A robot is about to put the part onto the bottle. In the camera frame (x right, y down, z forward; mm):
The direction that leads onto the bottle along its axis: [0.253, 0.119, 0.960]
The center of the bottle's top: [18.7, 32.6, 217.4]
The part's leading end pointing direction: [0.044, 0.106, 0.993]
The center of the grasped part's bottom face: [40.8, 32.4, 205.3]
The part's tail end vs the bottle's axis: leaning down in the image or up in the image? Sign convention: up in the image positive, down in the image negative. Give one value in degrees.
-1

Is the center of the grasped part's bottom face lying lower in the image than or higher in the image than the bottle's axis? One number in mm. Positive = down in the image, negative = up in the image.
1.3

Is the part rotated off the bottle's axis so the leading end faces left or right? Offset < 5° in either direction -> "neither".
Left

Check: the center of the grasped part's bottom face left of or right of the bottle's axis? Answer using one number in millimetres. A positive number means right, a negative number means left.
24.5
